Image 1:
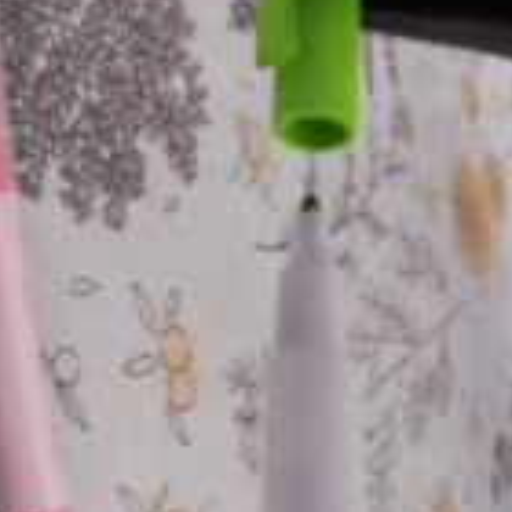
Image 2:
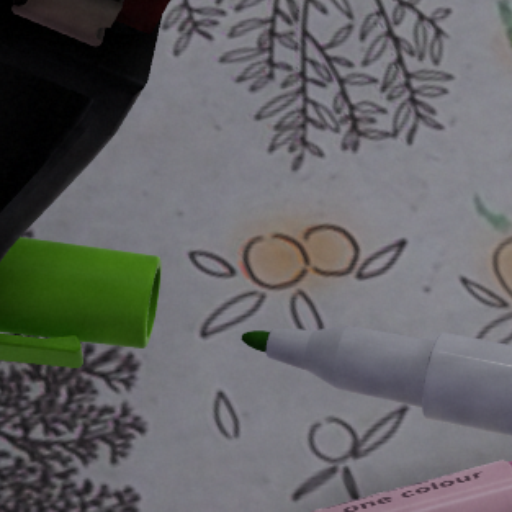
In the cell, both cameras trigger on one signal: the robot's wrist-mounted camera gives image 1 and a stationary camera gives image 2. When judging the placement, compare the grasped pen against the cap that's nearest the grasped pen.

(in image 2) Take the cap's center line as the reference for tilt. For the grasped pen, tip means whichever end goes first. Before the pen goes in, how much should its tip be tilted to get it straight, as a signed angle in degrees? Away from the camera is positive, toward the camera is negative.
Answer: -12°
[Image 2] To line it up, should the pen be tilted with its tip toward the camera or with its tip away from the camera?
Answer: Tilt it 12° with its tip toward the camera.
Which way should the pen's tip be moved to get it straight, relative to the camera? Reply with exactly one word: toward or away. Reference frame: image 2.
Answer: toward
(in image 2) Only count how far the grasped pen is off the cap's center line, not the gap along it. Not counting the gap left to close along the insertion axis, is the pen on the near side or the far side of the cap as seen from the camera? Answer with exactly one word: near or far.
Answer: near
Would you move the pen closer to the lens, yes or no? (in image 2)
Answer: No
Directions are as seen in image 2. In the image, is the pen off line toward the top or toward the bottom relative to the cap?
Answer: Toward the bottom
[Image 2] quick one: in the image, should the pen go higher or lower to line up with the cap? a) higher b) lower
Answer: a
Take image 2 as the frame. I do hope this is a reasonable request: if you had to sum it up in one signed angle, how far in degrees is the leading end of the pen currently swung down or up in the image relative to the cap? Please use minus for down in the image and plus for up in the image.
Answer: +4°
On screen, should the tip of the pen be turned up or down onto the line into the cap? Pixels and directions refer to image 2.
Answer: down
